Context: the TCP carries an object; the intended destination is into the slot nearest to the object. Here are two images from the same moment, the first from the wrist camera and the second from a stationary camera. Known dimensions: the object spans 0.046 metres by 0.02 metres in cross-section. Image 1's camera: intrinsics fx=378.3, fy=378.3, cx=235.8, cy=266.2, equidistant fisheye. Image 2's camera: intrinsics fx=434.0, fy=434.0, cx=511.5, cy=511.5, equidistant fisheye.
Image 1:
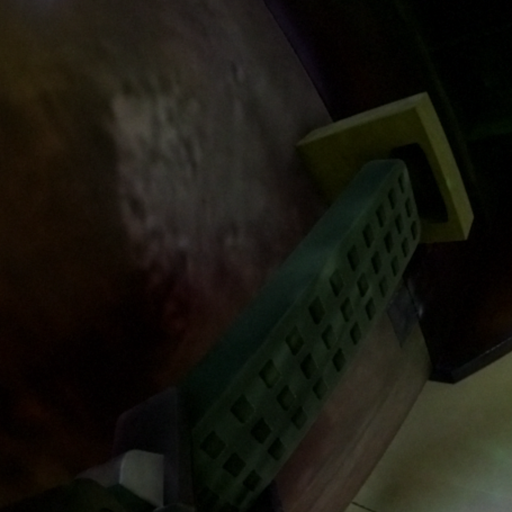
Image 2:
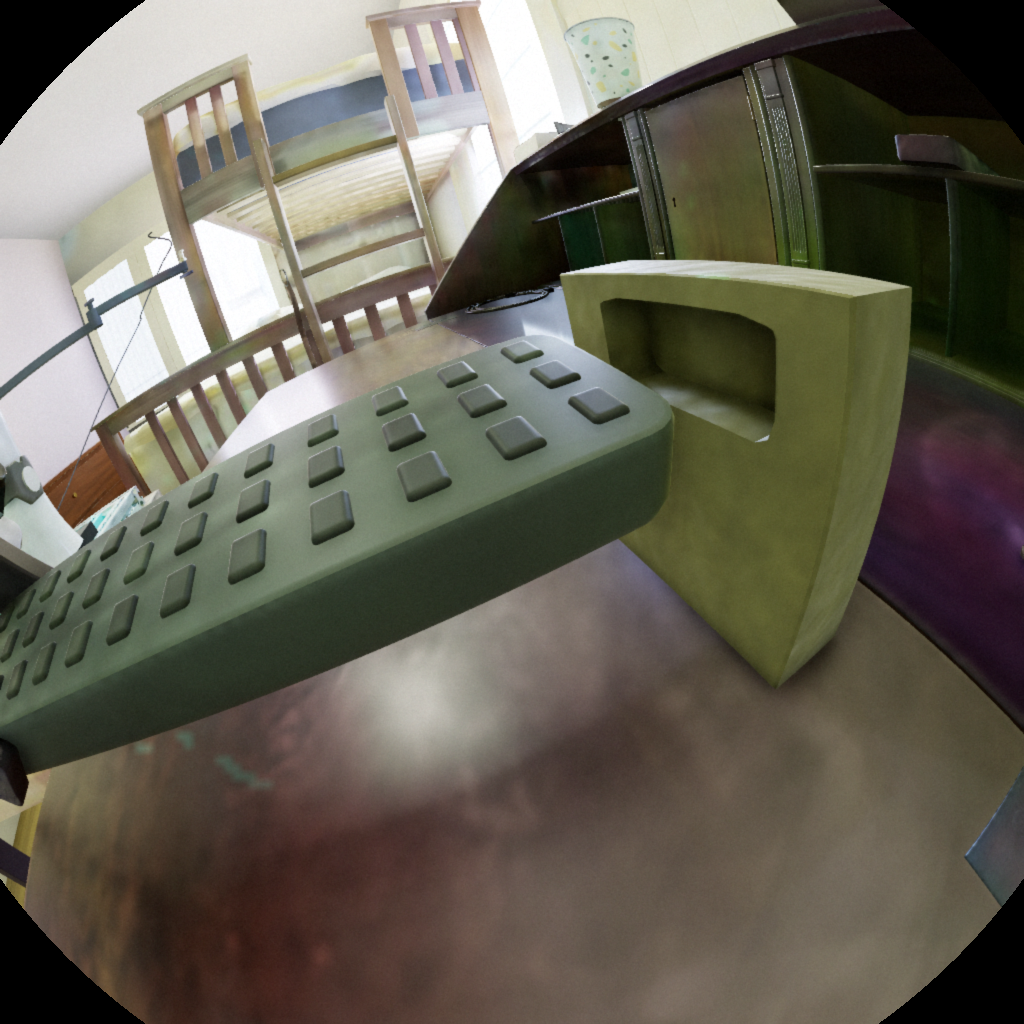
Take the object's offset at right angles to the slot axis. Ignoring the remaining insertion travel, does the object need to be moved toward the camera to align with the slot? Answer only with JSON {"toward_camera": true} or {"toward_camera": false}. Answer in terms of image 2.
{"toward_camera": true}
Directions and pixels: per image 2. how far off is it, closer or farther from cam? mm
farther, 5.8 mm
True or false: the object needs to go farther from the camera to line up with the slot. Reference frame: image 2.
False
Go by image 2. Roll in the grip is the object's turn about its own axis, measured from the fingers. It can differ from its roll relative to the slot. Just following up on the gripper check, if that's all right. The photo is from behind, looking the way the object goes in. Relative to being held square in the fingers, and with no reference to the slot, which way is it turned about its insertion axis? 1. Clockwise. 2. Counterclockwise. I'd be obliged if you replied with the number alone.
1
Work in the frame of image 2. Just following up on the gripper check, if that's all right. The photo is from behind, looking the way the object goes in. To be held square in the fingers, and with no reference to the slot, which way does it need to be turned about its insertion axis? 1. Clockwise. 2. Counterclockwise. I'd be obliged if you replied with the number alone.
2
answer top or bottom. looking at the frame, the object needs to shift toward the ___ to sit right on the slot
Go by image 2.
top
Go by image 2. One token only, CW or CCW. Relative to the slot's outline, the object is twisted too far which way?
CW
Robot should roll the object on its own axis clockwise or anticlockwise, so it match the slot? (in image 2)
anticlockwise
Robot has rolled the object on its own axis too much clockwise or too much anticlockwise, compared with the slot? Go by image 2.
clockwise
